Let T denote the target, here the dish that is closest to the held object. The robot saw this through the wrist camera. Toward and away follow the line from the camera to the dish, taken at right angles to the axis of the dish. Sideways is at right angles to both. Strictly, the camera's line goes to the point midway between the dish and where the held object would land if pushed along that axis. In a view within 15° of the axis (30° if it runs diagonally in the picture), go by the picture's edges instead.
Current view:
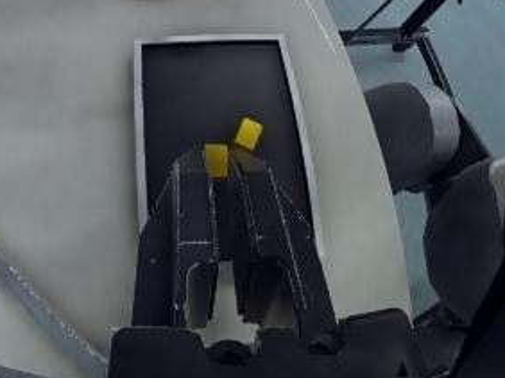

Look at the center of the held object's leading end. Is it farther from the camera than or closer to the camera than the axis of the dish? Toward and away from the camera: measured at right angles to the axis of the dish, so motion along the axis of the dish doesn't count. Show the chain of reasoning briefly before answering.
Leading end at (214, 165), dish at (224, 138)
Gap along the axis ≈ 5.4 mm
Pushed straight in, it lands at (212, 169)
Its miss has a component of 33.2 px closer to the camera
Scale that way ≈ 2.69 px/mm
Offset = 33.2 / 2.69 = 12.3 mm
Answer: closer
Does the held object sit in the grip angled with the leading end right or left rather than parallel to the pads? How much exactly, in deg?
0 degrees
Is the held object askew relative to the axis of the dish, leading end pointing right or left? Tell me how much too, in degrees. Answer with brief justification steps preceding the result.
Leading end at (214, 165)
10 mm back along its center line: (216, 160)
If it were straight, that would be at (218, 157)
The difference has a component of 0.1 px left
At about 3.29 px/mm, that's 0.1 / 3.29 = 0.0 mm
Its top leans asin(0.0 / 10) = 0° that way
Answer: 0 degrees
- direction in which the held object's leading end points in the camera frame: [0.04, 0.20, 0.98]
